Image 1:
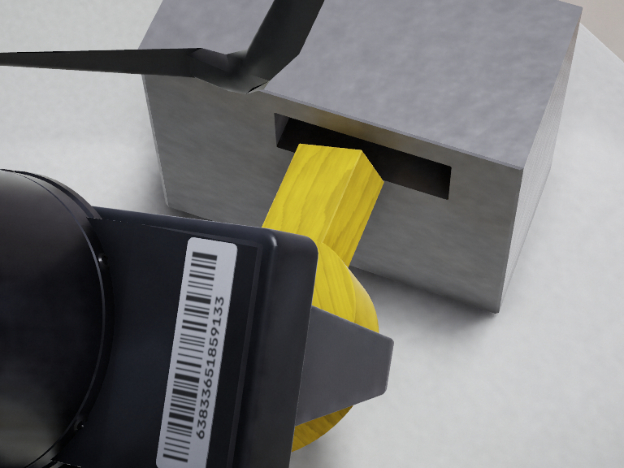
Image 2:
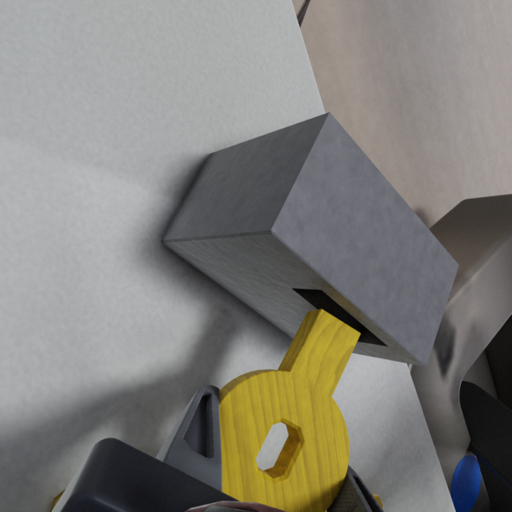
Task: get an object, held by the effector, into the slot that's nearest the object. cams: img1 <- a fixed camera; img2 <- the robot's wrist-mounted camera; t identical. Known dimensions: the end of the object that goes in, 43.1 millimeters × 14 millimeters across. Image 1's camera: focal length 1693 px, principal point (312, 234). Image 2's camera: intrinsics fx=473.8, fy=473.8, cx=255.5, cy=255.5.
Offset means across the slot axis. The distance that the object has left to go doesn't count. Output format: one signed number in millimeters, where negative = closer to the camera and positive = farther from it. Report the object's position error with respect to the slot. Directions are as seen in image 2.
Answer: -3
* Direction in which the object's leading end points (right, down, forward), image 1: [0.37, -0.85, 0.39]
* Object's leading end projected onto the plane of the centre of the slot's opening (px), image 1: (346, 150)
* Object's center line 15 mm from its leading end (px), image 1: (319, 214)
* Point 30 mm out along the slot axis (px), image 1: (318, 259)
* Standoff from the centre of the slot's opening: 4 mm
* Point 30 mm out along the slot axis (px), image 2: (312, 390)
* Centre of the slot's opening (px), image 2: (341, 318)
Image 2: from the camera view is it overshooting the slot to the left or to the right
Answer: to the left
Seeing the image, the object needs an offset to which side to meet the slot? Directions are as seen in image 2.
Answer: The right
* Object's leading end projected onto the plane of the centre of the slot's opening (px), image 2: (336, 313)
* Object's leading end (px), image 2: (333, 321)
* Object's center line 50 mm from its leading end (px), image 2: (272, 446)
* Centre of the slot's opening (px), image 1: (361, 156)
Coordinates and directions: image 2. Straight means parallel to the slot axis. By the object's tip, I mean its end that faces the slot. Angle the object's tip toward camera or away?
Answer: away
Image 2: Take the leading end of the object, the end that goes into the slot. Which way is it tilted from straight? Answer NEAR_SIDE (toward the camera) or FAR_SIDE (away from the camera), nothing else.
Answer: NEAR_SIDE
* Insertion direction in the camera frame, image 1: [0.35, -0.82, 0.45]
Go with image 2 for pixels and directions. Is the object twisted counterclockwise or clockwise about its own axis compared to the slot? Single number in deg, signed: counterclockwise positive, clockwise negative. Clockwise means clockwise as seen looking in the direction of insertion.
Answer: 24
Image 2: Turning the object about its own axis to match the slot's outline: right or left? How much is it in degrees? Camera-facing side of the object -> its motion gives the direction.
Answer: Right, 24°
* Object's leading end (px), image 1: (341, 162)
